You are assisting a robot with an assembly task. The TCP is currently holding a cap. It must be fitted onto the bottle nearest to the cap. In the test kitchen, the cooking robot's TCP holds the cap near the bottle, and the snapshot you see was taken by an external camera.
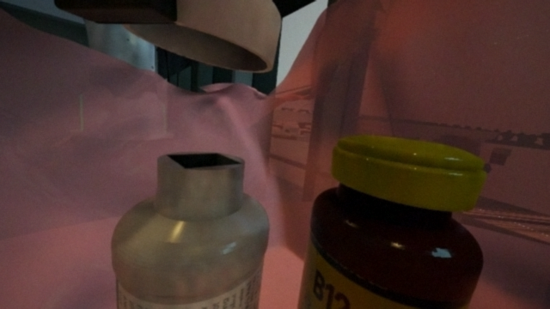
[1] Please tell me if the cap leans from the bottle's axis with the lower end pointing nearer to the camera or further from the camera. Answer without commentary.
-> further
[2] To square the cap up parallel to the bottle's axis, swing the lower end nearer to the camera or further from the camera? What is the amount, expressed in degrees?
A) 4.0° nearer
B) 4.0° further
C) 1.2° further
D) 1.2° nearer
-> A
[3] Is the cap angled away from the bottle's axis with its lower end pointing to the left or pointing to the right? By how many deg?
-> left, 4.4°
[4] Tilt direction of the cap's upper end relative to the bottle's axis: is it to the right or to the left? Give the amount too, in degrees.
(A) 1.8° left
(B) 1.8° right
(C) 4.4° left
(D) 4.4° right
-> D
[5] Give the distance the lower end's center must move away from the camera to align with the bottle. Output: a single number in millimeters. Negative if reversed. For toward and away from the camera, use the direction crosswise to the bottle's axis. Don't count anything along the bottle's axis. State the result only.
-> 12.2
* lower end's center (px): (206, 52)
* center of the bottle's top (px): (204, 159)
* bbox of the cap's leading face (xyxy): [120, 15, 272, 72]
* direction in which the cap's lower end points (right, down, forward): [-0.20, 0.96, 0.21]
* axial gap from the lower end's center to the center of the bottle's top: 34.4 mm
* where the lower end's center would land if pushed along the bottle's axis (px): (201, 167)
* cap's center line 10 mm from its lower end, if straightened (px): (208, 14)
